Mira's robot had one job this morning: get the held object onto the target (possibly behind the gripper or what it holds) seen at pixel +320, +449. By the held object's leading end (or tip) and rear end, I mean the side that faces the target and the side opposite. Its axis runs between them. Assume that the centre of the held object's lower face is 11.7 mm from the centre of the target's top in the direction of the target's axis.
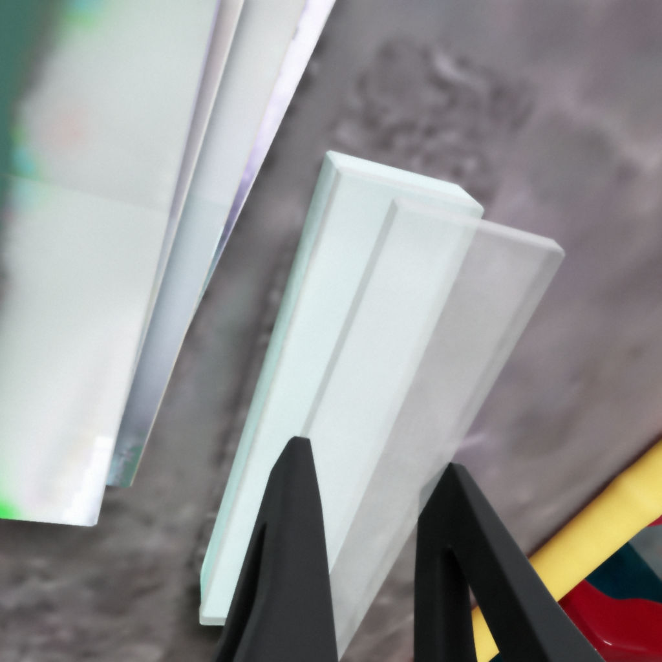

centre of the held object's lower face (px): (354, 480)
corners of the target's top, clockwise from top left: (342, 170), (487, 208), (306, 628), (197, 626)
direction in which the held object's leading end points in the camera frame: [-0.13, -0.54, 0.83]
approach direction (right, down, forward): [-0.19, -0.50, 0.84]
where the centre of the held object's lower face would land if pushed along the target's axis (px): (342, 442)

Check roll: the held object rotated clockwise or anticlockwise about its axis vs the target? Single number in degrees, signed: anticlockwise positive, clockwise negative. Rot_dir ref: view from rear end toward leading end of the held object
-1

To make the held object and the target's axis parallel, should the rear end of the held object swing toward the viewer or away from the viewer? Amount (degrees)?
1° toward

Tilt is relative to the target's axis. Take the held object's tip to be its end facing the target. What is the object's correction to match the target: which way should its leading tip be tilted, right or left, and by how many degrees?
Left, 4 degrees
